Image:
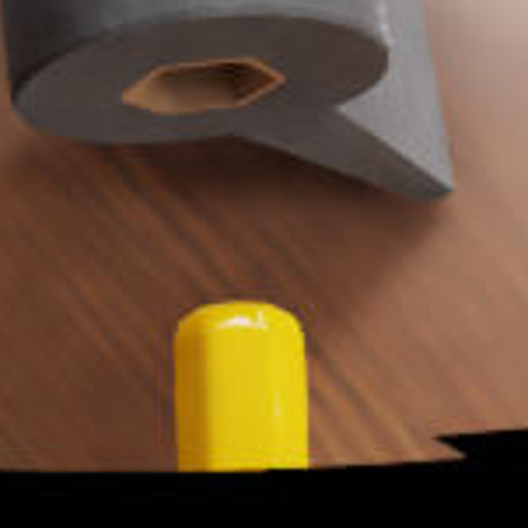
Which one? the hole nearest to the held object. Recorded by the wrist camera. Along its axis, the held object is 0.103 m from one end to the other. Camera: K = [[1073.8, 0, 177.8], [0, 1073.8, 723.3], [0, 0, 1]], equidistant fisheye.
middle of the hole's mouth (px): (202, 87)
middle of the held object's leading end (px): (237, 305)
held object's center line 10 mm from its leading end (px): (242, 432)
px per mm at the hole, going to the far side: 4.1
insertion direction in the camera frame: [-0.13, -0.96, -0.25]
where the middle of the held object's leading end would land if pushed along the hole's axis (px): (207, 97)

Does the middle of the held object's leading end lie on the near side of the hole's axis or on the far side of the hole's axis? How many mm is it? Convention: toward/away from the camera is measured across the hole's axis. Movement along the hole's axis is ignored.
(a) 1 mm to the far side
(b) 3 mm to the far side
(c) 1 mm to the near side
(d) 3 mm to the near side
b

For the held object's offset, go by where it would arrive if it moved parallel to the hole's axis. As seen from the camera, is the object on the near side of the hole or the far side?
far

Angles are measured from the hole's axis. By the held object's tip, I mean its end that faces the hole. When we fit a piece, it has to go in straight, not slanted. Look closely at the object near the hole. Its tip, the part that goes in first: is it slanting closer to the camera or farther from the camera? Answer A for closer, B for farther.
B

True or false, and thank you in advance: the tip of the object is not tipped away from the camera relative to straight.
False
